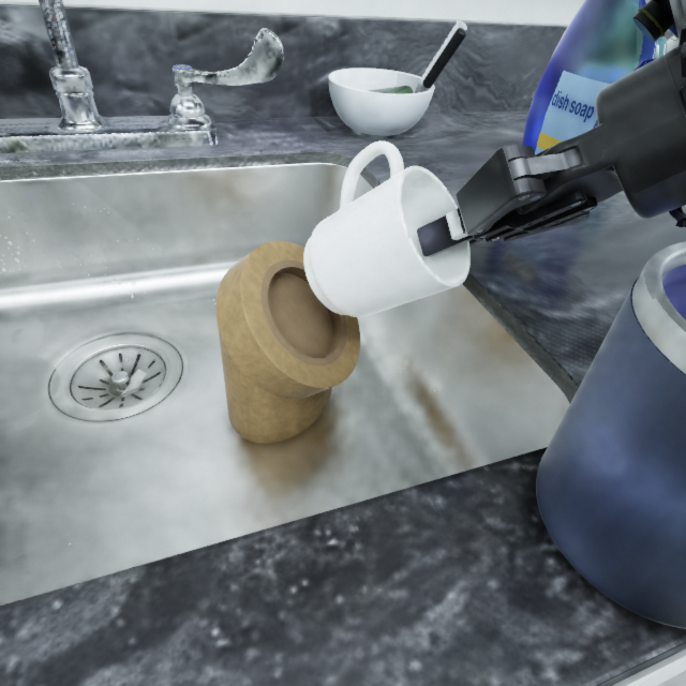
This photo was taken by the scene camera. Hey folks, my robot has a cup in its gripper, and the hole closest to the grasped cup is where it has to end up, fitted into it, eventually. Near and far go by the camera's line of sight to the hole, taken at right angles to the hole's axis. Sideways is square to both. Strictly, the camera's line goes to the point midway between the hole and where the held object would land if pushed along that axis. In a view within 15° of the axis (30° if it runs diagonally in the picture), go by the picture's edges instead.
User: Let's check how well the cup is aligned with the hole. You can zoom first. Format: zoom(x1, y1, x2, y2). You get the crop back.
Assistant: zoom(210, 100, 510, 400)
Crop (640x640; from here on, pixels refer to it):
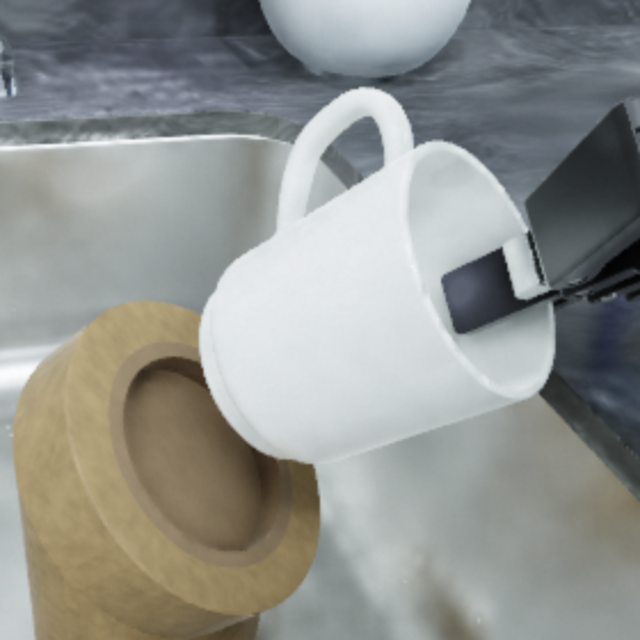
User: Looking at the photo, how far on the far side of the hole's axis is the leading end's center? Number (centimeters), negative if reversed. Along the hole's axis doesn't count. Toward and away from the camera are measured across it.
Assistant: 1.18
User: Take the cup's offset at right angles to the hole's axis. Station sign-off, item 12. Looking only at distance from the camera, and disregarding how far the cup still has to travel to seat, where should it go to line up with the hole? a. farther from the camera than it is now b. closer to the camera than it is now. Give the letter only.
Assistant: b
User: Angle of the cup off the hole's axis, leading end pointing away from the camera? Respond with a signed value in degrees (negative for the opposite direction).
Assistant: 4
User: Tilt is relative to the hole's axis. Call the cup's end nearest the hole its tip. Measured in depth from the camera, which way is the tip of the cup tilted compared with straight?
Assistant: Away from the camera
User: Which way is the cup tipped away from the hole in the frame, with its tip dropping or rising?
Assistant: rising
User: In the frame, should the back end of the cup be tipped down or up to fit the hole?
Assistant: up
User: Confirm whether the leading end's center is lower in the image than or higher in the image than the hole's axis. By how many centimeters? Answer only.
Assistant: higher, 1.41 cm
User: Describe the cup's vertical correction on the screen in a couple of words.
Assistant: Move it down
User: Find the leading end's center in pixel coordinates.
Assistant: (266, 370)
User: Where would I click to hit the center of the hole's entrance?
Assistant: (207, 452)
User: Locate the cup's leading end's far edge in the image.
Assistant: (314, 344)
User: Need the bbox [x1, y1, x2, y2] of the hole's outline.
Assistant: [123, 356, 281, 551]
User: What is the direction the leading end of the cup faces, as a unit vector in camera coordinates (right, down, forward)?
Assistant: [-0.72, 0.24, 0.65]
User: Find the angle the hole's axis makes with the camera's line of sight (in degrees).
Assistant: 50°
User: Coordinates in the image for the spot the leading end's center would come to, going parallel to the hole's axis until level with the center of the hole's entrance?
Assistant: (205, 408)
